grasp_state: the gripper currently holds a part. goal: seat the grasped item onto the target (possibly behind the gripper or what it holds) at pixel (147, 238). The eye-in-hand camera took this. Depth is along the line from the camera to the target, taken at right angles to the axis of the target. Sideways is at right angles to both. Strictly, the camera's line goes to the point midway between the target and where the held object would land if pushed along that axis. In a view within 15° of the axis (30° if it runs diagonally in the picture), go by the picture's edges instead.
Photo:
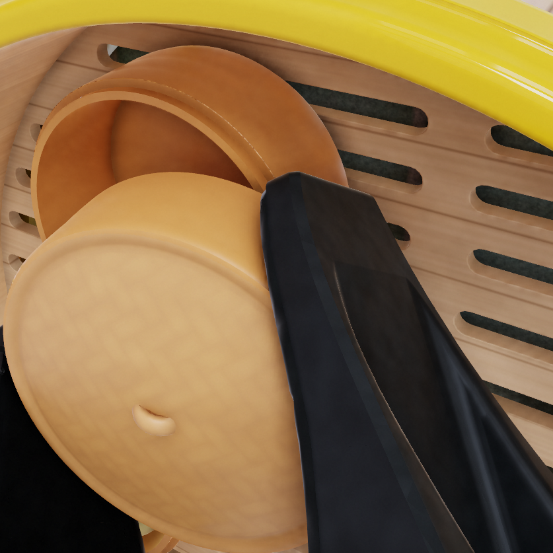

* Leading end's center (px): [211, 332]
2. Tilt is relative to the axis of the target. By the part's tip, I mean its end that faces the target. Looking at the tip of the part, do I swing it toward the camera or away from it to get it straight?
Toward
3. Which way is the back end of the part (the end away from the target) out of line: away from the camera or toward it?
Toward it
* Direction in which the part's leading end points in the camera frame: [0.42, -0.39, 0.82]
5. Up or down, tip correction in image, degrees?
Down 6°
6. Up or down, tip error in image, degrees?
Up 6°
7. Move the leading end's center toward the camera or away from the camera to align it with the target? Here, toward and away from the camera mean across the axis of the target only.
Away
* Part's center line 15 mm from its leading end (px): [173, 390]
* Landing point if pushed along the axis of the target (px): [233, 307]
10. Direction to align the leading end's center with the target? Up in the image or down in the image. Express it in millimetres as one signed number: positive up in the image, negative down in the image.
19.9
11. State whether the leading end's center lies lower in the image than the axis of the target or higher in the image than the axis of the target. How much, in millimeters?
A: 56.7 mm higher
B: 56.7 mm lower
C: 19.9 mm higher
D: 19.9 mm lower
D
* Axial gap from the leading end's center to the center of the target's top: 7.9 mm
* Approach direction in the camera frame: [0.53, -0.36, 0.77]
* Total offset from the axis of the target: 20.4 mm
